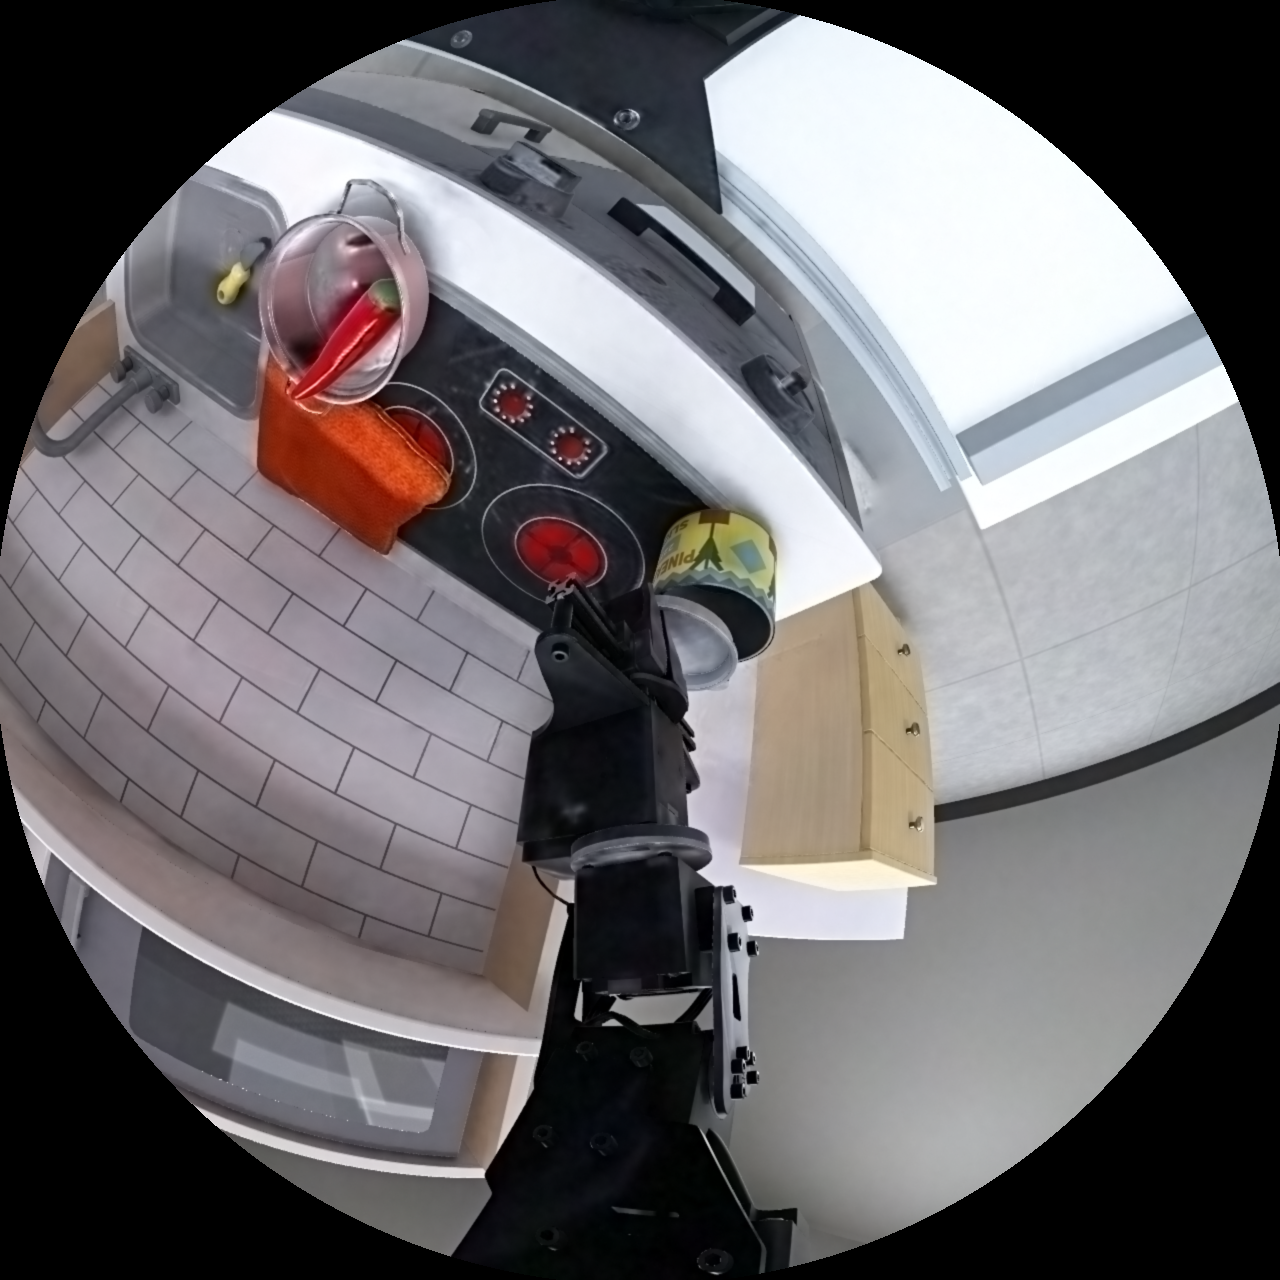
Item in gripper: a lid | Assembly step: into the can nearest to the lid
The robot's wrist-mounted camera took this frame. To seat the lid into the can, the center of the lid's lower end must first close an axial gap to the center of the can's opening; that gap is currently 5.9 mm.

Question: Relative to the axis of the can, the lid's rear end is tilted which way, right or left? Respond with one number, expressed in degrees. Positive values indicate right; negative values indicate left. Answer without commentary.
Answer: -3
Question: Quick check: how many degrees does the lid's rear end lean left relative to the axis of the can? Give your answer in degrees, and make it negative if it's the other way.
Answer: 3
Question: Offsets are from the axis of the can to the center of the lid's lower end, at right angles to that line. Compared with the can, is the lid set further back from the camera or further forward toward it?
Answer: Further back
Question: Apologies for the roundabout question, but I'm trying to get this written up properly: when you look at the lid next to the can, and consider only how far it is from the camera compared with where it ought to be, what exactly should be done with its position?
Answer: Move it closer to the camera
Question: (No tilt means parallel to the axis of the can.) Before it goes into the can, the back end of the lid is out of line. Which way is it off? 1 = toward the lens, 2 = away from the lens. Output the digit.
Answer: 1
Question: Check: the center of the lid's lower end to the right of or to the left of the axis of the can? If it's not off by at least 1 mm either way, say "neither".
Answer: left
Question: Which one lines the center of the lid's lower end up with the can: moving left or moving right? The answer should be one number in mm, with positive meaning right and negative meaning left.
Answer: 15.7
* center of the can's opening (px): (708, 627)
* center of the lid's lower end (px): (673, 637)
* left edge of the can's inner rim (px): (648, 616)
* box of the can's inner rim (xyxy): [648, 585, 770, 662]
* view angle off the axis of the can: 53°
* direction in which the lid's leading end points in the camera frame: [0.27, -0.77, 0.58]
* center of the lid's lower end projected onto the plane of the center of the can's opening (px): (675, 627)
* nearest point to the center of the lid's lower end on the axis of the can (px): (707, 637)
